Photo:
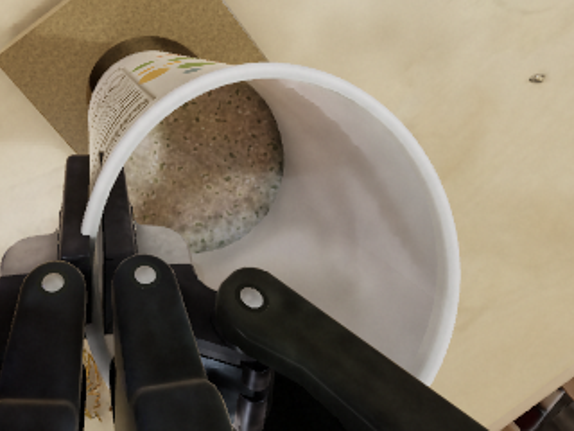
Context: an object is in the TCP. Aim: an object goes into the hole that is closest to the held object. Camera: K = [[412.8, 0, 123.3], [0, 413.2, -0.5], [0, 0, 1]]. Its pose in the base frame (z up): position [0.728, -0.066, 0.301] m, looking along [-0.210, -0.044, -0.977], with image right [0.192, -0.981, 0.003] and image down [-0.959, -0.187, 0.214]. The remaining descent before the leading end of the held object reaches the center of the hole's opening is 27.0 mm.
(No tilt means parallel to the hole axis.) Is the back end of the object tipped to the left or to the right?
right
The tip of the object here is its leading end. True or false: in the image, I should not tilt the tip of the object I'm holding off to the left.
True
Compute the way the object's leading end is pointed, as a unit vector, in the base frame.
[-0.31, 0.02, -0.95]
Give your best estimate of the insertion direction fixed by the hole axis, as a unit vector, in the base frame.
[0.00, 0.00, -1.00]
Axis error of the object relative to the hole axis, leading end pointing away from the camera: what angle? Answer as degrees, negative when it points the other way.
17
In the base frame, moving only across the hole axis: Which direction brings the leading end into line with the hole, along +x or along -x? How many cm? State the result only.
+x, 0.08 cm
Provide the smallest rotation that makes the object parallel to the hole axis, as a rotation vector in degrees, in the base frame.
[-1, -18, 0]
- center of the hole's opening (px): x=149, y=96
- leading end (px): x=154, y=117
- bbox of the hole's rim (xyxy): [86, 36, 212, 153]
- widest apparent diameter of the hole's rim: 126 px
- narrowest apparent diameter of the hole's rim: 117 px
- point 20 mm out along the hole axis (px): x=151, y=110
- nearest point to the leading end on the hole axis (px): x=152, y=115
